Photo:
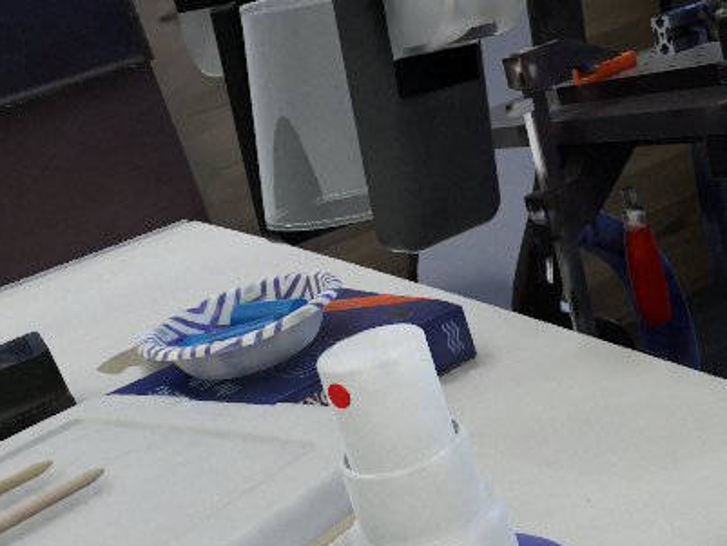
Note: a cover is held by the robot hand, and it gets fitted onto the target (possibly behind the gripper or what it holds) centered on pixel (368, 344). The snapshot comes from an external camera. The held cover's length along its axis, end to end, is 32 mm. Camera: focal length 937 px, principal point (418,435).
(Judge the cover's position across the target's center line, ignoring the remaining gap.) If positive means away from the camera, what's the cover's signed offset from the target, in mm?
+12.3 mm
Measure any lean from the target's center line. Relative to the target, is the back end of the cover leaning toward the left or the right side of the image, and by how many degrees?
Toward the right side, 6.4 degrees
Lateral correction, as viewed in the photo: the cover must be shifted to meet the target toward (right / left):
Left
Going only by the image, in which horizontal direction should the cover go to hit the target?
Leftward
